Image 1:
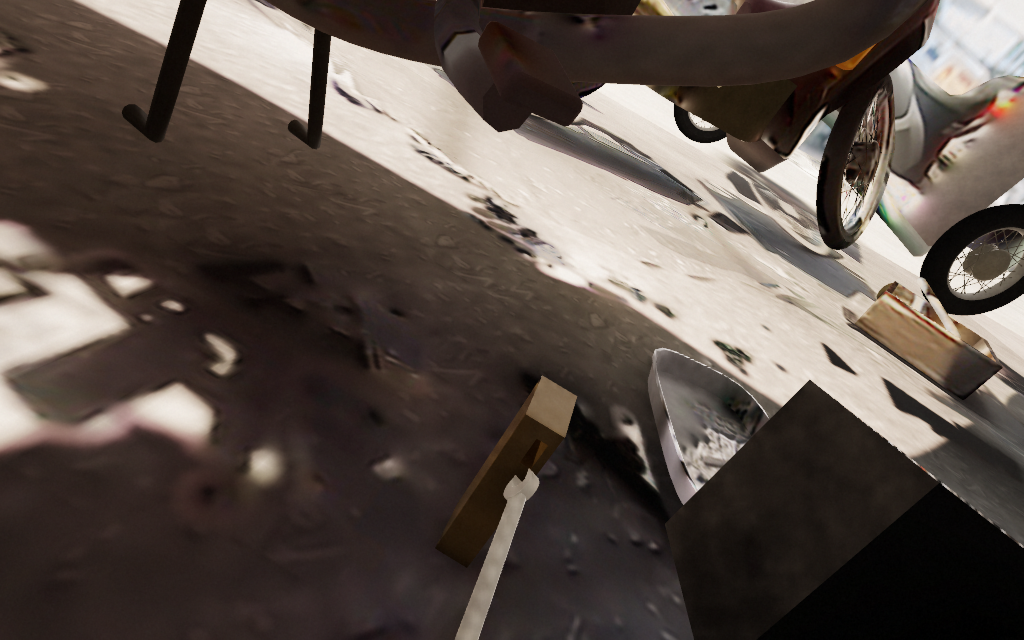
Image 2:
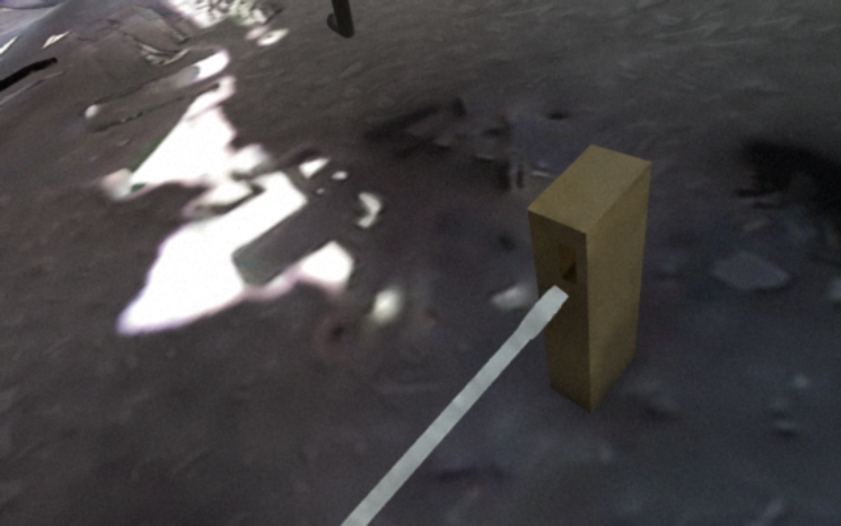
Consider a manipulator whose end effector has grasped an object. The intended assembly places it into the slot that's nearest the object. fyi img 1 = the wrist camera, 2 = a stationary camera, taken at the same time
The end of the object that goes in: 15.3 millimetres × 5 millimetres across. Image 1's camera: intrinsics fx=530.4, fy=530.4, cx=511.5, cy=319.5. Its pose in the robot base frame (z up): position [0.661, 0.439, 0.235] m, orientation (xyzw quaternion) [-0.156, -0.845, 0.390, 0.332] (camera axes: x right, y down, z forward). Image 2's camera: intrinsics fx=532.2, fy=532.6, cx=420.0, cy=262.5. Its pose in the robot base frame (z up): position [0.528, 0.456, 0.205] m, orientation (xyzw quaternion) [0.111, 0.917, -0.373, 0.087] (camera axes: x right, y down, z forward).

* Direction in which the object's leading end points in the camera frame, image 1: [0.26, -0.39, 0.88]
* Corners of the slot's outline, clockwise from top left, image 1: (536, 438), (548, 445), (530, 469), (519, 462)
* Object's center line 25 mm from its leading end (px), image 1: (510, 518)
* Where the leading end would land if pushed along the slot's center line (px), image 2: (572, 279)
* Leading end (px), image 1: (525, 475)
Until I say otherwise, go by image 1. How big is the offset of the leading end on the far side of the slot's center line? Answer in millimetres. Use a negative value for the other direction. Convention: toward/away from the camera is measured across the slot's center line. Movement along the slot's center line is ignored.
6
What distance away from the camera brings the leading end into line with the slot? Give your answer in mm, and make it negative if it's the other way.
-6
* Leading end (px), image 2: (557, 295)
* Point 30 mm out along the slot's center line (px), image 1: (515, 503)
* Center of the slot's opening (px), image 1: (533, 454)
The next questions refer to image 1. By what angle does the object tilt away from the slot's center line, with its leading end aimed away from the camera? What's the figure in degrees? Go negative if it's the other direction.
0
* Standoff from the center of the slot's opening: 7 mm
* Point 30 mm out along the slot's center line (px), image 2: (502, 336)
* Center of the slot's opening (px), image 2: (567, 264)
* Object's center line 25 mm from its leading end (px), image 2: (504, 356)
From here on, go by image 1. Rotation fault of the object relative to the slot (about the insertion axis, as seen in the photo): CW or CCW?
CW
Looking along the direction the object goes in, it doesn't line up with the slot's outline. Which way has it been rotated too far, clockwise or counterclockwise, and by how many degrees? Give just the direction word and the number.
clockwise 23
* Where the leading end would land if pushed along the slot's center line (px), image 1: (529, 464)
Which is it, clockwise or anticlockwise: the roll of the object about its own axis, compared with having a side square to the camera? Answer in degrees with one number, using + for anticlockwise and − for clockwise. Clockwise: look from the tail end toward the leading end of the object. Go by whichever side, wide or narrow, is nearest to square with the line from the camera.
-35
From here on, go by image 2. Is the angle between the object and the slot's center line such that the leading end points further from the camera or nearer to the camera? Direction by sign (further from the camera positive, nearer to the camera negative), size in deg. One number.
0
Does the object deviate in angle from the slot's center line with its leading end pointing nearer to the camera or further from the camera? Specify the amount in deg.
0°
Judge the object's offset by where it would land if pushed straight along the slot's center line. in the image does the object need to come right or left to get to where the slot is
left
